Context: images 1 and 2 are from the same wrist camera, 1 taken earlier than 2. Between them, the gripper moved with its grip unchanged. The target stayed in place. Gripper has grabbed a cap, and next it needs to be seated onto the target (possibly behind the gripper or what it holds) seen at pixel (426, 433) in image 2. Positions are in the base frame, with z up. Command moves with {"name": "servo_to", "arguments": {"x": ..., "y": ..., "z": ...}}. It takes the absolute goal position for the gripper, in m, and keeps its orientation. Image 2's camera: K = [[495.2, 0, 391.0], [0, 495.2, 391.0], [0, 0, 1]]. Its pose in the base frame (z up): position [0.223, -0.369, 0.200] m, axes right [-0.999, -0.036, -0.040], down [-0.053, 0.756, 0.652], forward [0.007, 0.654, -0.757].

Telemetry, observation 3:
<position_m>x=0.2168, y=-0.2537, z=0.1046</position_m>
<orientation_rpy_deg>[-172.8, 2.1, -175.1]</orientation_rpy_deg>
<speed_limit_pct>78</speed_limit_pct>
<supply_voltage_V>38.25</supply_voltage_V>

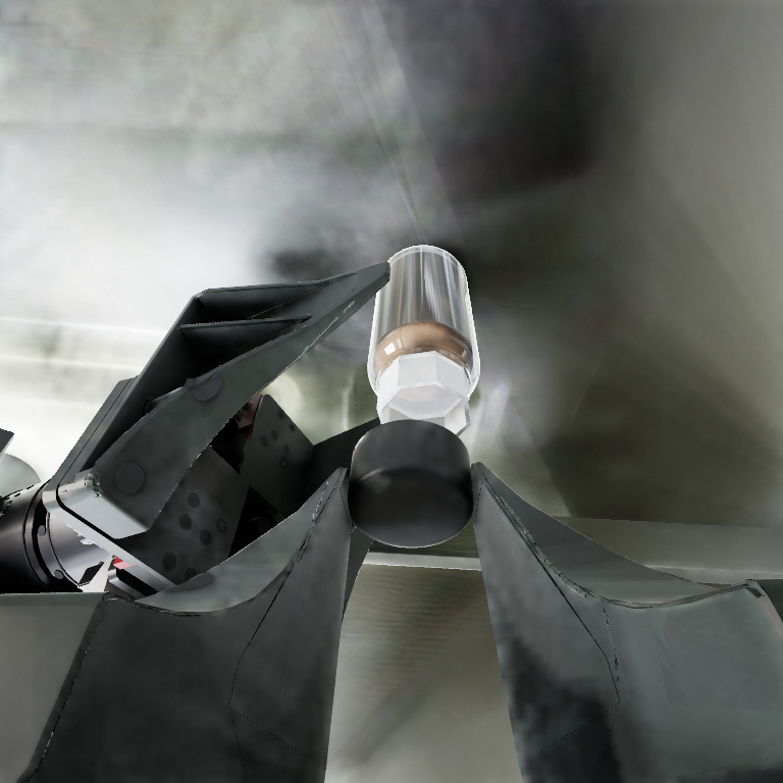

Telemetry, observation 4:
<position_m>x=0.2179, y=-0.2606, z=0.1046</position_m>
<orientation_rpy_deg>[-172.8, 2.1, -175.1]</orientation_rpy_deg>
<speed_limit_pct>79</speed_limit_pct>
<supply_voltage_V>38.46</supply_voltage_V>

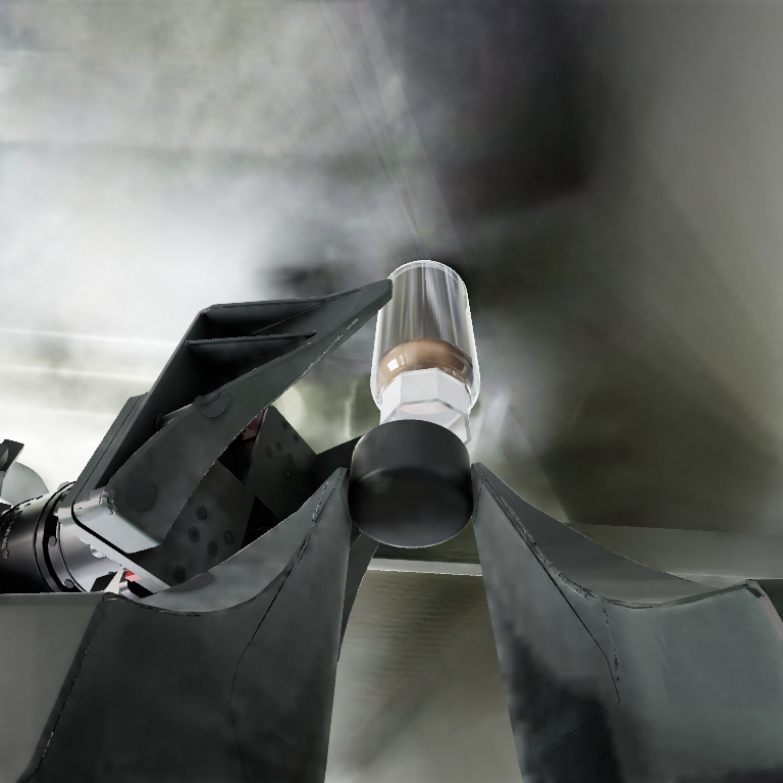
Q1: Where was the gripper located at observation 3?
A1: x=0.2168, y=-0.2537, z=0.1046
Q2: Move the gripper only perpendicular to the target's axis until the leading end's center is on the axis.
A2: {"name": "servo_to", "arguments": {"x": 0.2128, "y": -0.2606, "z": 0.1046}}
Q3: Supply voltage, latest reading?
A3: 38.46 V
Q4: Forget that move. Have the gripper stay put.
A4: {"name": "servo_to", "arguments": {"x": 0.2179, "y": -0.2606, "z": 0.1046}}
